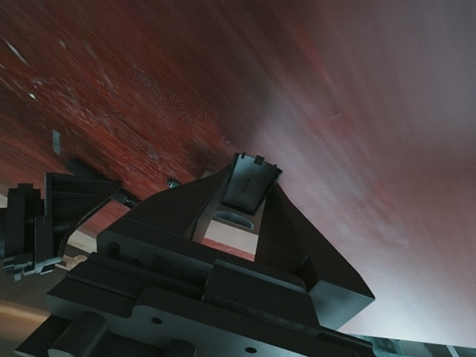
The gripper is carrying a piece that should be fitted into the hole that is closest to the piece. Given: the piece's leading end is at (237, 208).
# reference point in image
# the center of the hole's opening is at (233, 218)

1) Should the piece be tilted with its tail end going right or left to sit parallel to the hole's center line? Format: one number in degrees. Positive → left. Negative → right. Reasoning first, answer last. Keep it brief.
Leading end at (237, 208)
50 mm back along its center line: (255, 168)
If it were straight, that would be at (251, 168)
The difference has a component of 3.7 px right
At about 1.35 px/mm, that's 3.7 / 1.35 = 2.7 mm
Its tail end leans asin(2.7 / 50) = 3° that way, so its leading end points left
So: 3
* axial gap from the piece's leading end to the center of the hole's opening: 14.1 mm
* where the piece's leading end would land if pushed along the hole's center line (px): (234, 216)
